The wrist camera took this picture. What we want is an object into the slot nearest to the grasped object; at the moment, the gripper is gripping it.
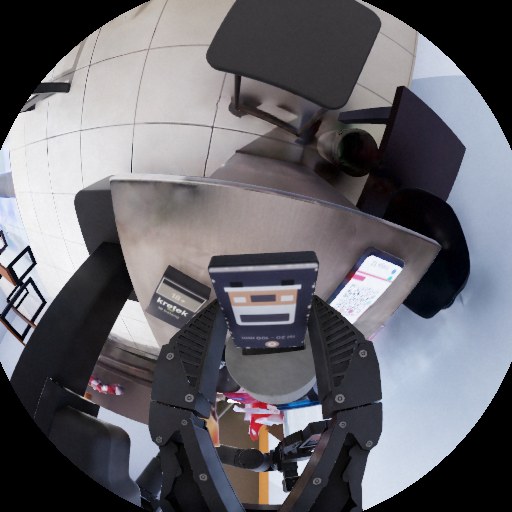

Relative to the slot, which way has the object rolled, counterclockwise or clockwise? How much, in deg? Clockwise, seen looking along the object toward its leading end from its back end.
1 degree clockwise
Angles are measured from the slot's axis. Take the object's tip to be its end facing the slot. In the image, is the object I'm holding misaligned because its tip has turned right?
No
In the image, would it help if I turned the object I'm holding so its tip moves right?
Yes
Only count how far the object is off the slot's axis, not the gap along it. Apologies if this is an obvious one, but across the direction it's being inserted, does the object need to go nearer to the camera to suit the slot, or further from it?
further
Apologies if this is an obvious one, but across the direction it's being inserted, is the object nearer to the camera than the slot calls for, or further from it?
nearer
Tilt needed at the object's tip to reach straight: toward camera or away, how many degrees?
Toward, 2°
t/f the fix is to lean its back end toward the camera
false
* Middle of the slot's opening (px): (273, 348)
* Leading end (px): (269, 343)
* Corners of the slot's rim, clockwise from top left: (242, 345), (304, 339), (306, 349), (242, 355)
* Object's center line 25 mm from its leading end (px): (268, 329)
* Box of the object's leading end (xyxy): [235, 337, 302, 348]
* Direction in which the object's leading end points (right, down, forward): [0.09, 0.80, 0.60]
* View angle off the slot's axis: 26 degrees
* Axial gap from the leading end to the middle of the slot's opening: 16.2 mm
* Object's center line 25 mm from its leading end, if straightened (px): (264, 329)
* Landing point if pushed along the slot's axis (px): (271, 351)
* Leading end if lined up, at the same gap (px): (271, 340)
